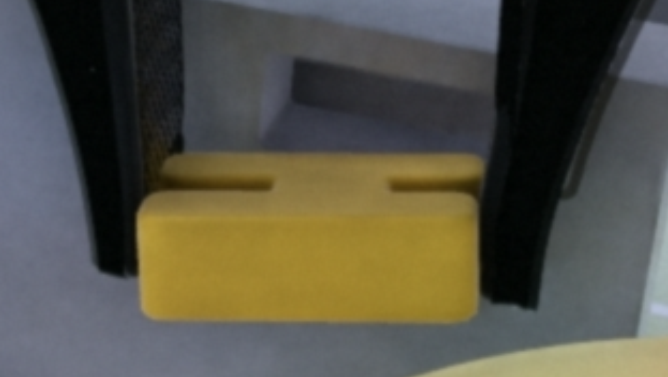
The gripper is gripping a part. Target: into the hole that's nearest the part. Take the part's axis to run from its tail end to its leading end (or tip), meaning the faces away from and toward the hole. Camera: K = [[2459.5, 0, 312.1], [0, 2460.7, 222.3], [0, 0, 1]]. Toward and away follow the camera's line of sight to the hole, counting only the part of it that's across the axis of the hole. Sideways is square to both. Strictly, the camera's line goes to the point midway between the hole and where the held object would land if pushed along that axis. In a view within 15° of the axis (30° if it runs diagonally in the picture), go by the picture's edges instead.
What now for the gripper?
Swing the part's tail end 5 deg left and 11 deg away from the camera, pivoting on its leading end. Turn it 8 deg clockwise, as seen from its tail end. Shift the part 3.9 mm right and 4.5 mm toward the camera. Then guide it straight in.

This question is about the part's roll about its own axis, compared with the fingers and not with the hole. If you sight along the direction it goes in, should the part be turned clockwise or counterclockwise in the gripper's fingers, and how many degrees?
Clockwise, 4 degrees
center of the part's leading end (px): [327, 200]
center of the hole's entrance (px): [412, 129]
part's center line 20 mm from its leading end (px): [308, 262]
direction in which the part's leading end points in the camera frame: [0.10, -0.31, 0.94]
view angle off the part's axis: 19 deg
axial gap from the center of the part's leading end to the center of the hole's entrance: 16.1 mm
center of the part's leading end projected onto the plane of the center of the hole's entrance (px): [363, 141]
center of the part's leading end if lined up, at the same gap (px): [377, 187]
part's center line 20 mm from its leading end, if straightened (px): [275, 282]
